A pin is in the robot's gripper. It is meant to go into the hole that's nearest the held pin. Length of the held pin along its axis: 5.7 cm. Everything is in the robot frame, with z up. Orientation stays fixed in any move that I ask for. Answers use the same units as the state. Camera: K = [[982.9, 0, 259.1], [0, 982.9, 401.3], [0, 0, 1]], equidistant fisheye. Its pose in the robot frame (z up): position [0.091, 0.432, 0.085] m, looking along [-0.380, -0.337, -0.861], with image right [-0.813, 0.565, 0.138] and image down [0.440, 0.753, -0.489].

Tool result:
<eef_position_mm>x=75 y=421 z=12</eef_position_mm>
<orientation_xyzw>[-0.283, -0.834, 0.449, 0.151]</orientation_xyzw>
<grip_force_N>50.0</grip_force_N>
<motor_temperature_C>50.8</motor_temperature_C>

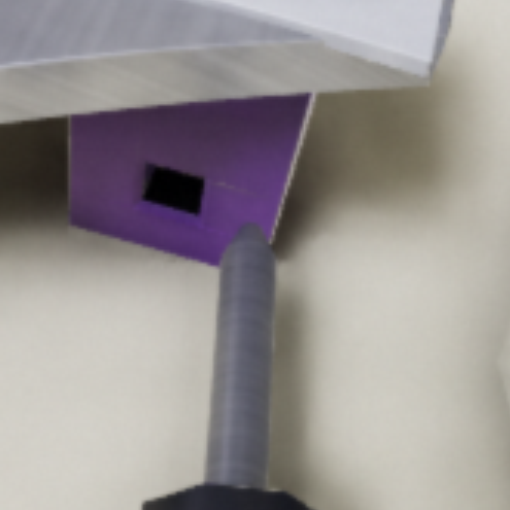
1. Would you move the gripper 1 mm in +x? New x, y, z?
x=76 y=421 z=12
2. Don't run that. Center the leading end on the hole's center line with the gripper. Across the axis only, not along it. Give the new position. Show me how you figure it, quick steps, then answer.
Now at x=75 y=421 z=12
Move by x=6 y=-7 z=-6
x: 75 + 6 = 81
y: 421 - 7 = 414
z: 12 - 6 = 6
Final answer: x=81 y=414 z=6
